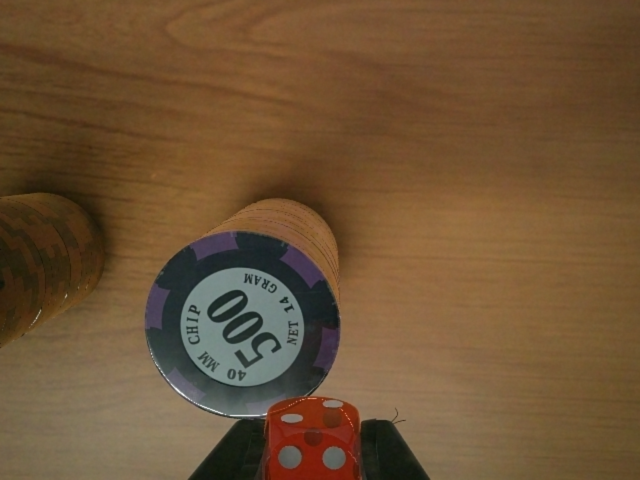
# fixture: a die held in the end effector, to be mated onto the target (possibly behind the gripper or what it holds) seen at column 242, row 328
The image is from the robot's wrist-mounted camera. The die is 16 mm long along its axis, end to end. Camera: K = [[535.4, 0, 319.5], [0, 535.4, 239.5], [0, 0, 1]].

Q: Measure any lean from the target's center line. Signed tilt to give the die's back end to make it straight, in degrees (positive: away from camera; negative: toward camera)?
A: +6°
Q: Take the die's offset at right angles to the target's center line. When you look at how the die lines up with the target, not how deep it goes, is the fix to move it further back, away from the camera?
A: No
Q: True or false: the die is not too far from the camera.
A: False
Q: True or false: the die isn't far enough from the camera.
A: False
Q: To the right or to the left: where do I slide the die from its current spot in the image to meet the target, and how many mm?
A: To the left, 18 mm
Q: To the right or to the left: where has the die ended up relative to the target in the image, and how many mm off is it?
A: To the right, 18 mm
